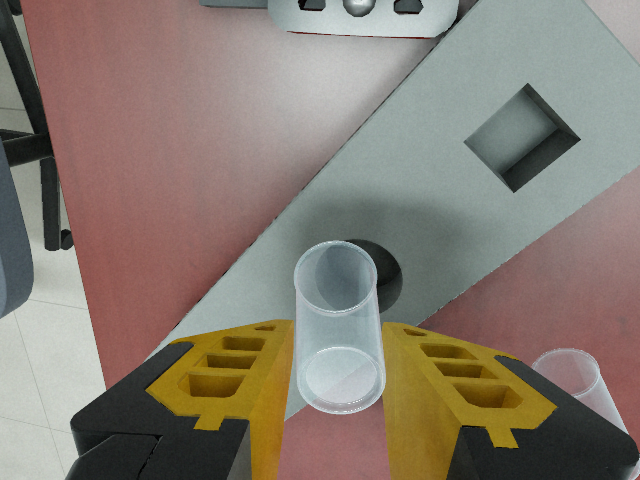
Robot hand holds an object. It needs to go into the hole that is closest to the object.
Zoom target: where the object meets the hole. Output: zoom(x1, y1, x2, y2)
zoom(220, 210, 480, 470)
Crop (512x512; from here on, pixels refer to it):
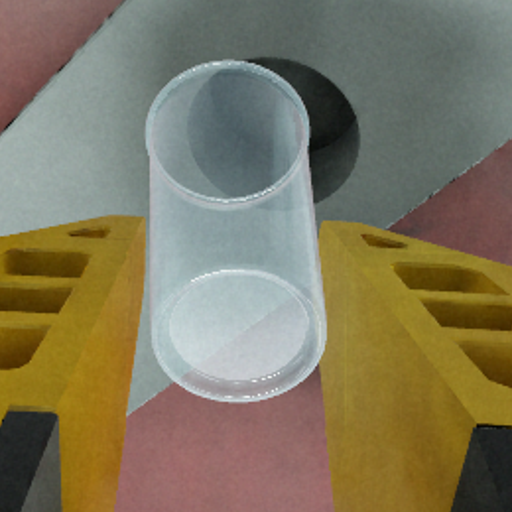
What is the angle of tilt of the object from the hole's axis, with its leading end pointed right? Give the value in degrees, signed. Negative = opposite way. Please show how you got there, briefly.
Leading end at [227, 133]
50 mm back along its center line: [237, 311]
If it were straight, that would be at [164, 304]
The difference has a component of 72.0 px right
At about 7.21 px/mm, that's 72.0 / 7.21 = 10.0 mm
Its rear end leans asin(10.0 / 50) = 12° that way, so its leading end points left
Answer: -12
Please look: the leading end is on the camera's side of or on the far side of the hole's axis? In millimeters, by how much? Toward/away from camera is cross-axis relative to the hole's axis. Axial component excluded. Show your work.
Leading end at [227, 133], hole at [271, 137]
Gap along the axis ≈ 8.8 mm
Pushed straight in, it lands at [234, 113]
Its miss has a component of 11.6 px towards the camera
Scale that way ≈ 4.27 px/mm
Offset = 11.6 / 4.27 = 2.7 mm
Answer: Camera's side, 2.7 mm
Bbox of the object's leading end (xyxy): [145, 59, 309, 202]
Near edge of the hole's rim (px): [296, 61]
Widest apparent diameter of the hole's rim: 175 px
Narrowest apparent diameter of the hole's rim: 150 px
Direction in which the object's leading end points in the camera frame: [0.01, -0.41, 0.91]
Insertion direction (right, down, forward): [0.21, -0.40, 0.89]
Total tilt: 12 degrees
